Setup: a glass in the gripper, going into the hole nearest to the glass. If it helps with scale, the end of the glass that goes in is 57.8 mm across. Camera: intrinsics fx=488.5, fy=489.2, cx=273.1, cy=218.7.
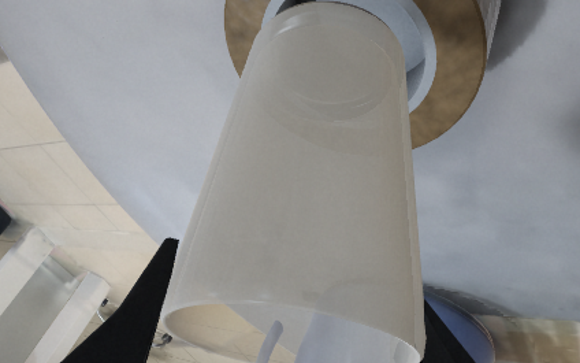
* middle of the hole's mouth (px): [343, 58]
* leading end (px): [326, 61]
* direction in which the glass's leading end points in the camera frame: [0.15, -0.88, 0.45]
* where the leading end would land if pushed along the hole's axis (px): [334, 47]
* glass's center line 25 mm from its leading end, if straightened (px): [302, 106]
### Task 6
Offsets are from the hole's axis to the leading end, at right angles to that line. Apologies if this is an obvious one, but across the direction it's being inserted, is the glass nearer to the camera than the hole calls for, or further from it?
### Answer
nearer
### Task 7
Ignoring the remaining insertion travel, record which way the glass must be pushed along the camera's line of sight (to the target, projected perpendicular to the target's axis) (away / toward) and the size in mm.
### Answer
Away, 2.5 mm
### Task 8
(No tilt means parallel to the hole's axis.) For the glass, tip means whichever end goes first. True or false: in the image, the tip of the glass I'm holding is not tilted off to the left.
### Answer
False
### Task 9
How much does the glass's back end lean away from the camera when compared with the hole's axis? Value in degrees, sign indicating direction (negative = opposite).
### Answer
4.0
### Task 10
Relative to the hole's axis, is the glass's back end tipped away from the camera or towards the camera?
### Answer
away
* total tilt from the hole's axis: 15.7°
